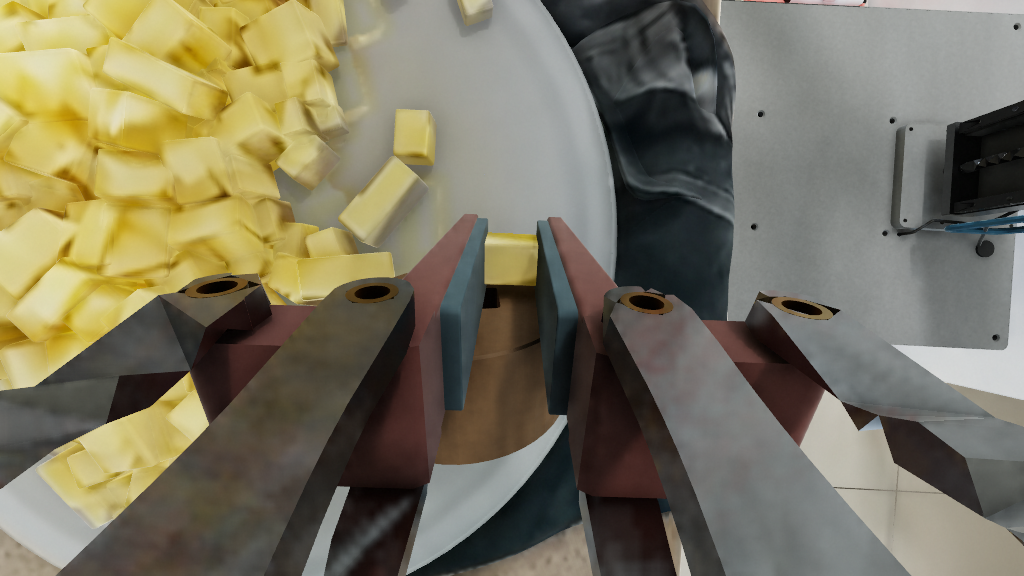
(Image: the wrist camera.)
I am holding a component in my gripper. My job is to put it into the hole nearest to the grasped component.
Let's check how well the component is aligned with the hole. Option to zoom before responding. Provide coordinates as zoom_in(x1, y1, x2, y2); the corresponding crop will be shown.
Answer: zoom_in(340, 120, 630, 410)
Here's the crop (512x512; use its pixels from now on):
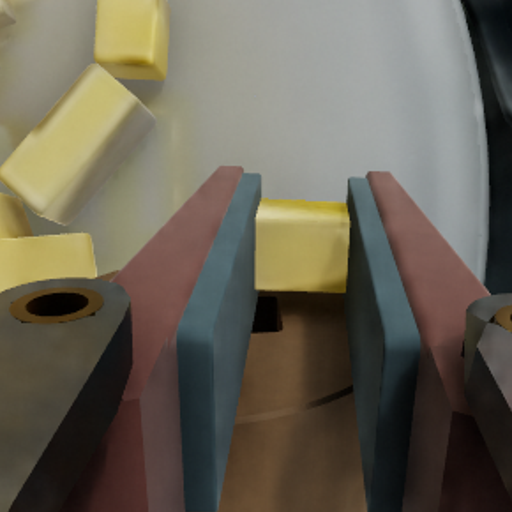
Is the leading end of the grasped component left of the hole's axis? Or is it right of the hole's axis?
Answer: right
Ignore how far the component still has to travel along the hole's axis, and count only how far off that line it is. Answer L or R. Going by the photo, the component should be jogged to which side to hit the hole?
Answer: L
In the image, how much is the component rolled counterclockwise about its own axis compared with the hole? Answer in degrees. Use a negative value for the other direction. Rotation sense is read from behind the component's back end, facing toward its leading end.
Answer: 0
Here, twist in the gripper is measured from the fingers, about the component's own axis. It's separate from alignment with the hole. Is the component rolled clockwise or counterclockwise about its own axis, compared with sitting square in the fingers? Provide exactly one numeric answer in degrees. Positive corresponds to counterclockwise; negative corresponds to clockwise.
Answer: 7
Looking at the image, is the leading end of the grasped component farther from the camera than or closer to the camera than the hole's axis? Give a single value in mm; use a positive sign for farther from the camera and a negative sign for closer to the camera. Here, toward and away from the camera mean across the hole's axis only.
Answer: 2.2
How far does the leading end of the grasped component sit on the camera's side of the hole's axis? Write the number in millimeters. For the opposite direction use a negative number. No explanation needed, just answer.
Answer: -2.2
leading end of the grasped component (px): (294, 278)
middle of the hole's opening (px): (215, 315)
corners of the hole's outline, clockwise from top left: (154, 301), (276, 295), (284, 331), (145, 339)
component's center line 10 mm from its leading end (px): (299, 220)
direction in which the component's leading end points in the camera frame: [-0.08, 0.93, 0.37]
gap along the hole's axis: 5.2 mm
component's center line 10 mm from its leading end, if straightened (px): (294, 220)
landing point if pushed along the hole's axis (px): (295, 307)
